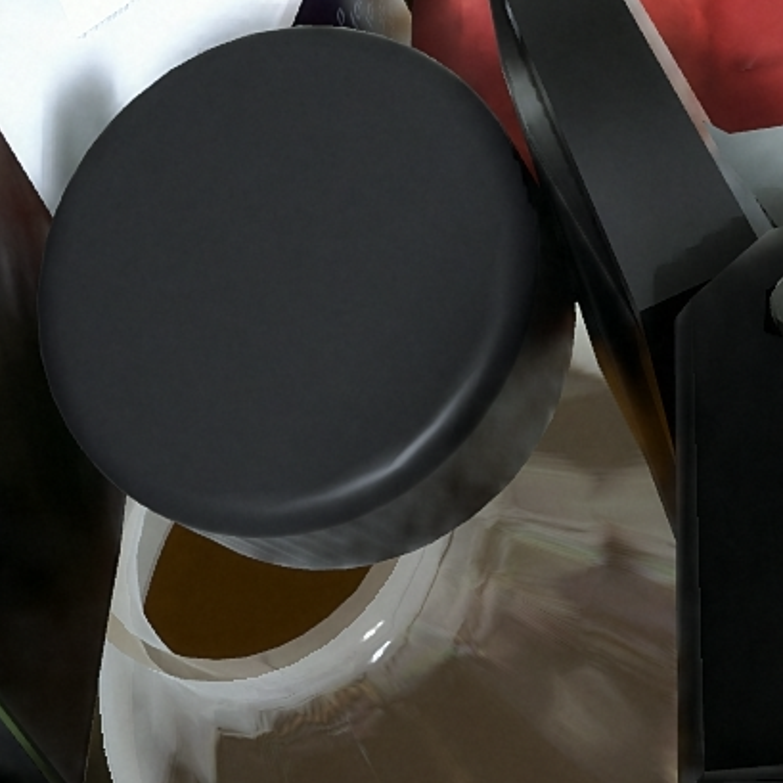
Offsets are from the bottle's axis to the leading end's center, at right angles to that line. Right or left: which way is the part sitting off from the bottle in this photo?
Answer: right
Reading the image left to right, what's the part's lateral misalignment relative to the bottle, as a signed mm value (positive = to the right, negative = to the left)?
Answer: +10.0 mm
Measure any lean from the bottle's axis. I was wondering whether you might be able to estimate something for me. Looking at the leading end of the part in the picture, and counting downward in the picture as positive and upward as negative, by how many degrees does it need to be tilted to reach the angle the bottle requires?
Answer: +7°
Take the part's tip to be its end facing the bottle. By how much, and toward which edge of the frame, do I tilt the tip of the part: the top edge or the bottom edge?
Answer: 7° toward the bottom edge
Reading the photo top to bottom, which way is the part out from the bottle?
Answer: Toward the top
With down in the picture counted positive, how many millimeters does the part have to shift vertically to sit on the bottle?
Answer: 6.4 mm
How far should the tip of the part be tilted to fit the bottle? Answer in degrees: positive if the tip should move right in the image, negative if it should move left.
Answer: +2°
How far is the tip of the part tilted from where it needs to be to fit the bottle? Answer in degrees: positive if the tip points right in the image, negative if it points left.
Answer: -2°
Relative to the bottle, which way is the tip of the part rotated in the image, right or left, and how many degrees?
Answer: Left, 2 degrees
